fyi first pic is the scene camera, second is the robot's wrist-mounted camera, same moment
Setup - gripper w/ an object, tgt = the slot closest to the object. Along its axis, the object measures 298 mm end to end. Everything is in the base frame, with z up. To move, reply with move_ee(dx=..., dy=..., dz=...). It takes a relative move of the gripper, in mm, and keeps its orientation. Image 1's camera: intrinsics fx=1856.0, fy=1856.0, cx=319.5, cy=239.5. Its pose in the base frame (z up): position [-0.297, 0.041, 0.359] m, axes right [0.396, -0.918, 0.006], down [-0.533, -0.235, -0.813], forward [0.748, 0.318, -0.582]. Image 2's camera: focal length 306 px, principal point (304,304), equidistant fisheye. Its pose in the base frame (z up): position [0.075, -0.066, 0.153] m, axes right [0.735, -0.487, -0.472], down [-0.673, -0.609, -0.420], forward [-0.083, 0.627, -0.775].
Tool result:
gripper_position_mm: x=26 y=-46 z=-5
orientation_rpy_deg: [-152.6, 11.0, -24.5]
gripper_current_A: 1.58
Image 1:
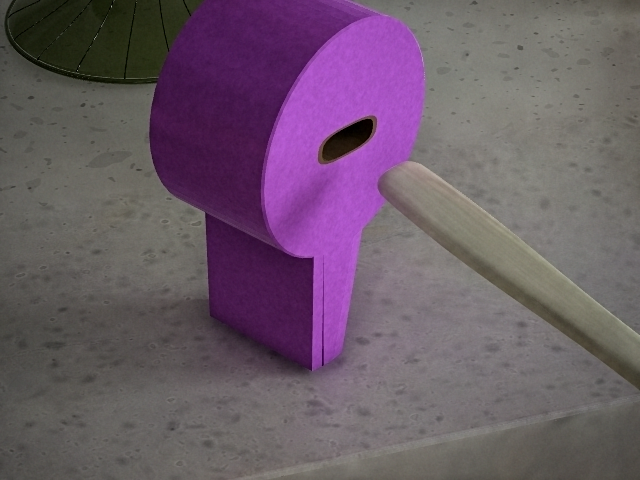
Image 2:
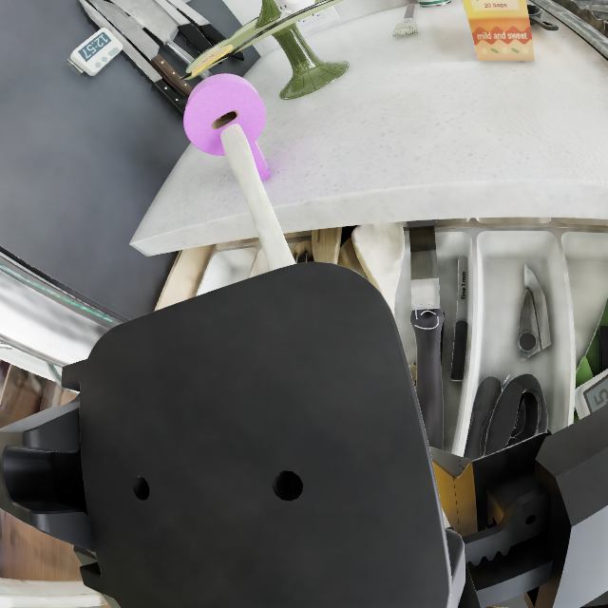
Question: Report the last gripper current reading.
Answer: 1.58 A

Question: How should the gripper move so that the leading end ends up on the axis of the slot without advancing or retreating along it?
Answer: move_ee(dx=-1, dy=0, dz=4)

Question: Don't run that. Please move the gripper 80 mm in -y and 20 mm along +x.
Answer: move_ee(dx=20, dy=-80, dz=0)
